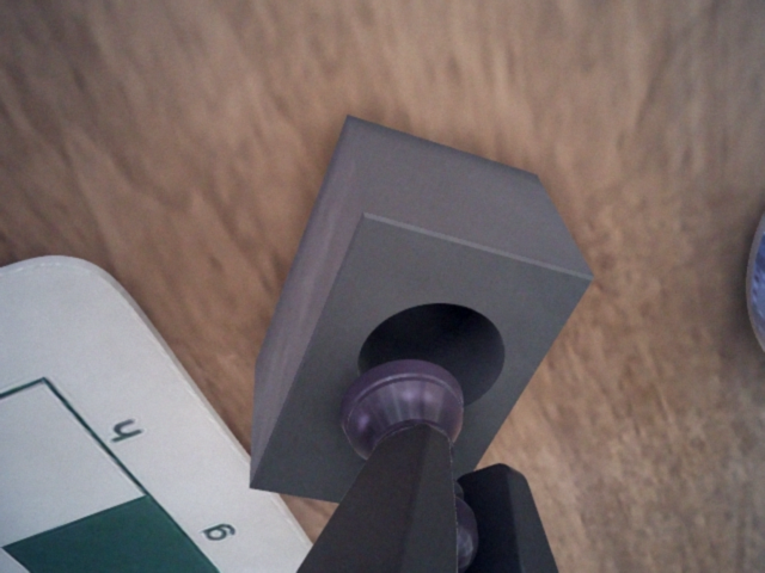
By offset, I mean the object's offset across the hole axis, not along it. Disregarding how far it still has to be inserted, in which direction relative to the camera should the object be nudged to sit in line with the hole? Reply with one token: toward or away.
toward
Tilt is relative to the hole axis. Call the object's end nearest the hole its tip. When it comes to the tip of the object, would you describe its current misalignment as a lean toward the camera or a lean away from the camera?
Away
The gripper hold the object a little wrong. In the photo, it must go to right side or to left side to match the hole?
Right side
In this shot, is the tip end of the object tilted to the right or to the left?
It's tilted to the left.
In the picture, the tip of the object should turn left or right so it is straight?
right
